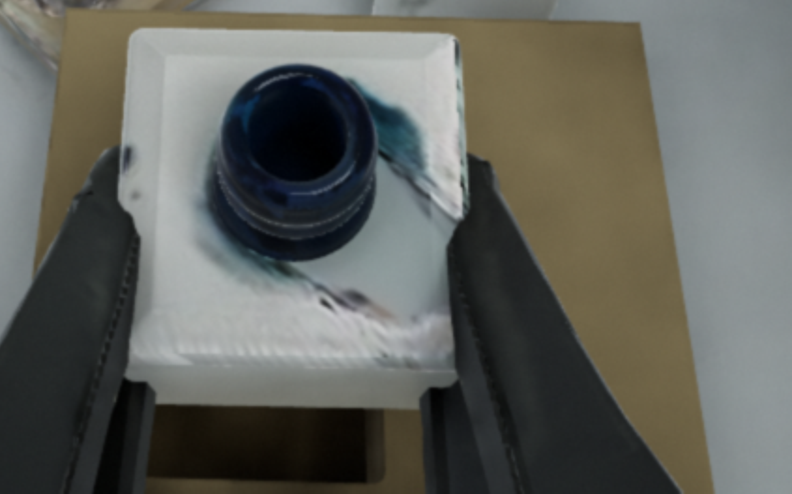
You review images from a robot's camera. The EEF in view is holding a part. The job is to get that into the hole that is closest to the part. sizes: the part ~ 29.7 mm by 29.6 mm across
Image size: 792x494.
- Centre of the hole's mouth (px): [252, 345]
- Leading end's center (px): [287, 262]
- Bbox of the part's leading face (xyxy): [137, 127, 434, 410]
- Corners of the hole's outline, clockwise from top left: [132, 220], [379, 226], [385, 484], [111, 476]
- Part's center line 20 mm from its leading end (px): [291, 209]
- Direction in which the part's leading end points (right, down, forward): [0.00, 0.40, 0.91]
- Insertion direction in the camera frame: [-0.01, 0.50, 0.86]
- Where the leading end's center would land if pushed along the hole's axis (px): [282, 323]
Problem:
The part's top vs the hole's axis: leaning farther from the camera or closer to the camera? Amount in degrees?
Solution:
6 deg closer
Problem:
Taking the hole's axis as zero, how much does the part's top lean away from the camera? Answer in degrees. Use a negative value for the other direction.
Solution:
-6
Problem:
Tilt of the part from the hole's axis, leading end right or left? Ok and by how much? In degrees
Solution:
0 deg
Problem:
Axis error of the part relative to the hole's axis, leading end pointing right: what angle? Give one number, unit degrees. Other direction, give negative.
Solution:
0
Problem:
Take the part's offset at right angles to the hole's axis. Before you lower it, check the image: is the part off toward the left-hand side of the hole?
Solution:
No
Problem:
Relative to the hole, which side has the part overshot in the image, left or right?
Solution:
Right
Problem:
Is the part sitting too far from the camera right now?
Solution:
Yes
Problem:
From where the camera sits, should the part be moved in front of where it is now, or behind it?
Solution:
in front
